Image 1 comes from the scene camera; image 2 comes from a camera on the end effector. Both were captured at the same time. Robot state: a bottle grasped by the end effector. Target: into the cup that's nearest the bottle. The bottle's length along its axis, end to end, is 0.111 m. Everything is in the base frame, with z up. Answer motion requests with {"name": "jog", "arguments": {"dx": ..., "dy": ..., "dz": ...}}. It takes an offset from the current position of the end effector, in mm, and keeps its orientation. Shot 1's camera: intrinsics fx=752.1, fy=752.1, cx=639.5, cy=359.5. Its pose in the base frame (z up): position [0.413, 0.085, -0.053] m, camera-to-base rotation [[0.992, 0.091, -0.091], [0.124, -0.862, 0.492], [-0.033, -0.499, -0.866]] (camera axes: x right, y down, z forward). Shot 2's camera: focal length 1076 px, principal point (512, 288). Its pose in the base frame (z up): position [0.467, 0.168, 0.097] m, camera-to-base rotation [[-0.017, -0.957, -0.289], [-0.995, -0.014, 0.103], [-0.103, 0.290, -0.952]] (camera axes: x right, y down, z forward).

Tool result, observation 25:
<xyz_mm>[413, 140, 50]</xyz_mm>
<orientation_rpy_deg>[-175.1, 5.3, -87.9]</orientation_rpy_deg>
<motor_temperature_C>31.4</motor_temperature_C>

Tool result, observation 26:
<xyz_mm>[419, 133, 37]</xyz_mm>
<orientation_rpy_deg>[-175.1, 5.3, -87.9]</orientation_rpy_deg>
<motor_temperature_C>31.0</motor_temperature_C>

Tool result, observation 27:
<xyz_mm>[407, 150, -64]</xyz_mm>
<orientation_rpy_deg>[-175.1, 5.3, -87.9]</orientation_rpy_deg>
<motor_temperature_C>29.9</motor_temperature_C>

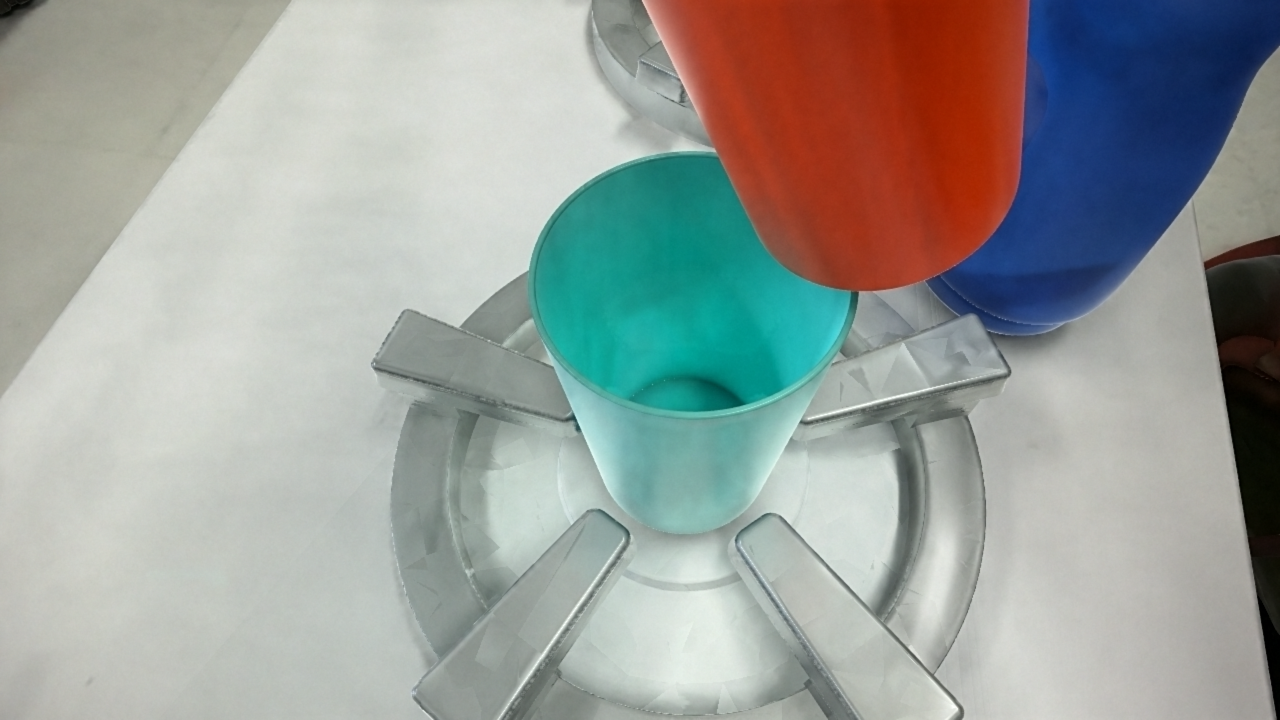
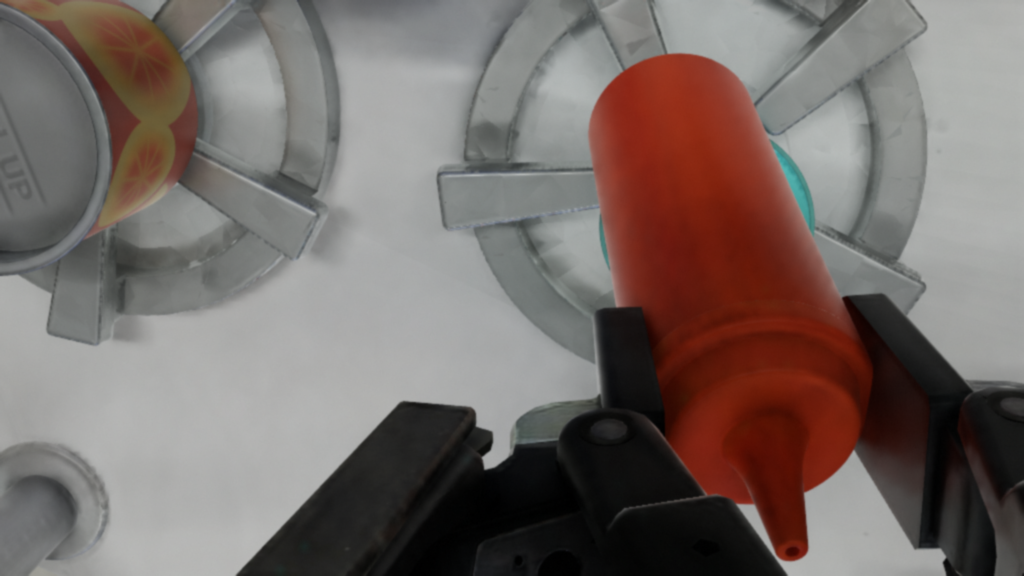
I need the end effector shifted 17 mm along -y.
{"name": "jog", "arguments": {"dx": 0, "dy": -17, "dz": 0}}
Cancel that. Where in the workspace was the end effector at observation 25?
[413, 140, 50]
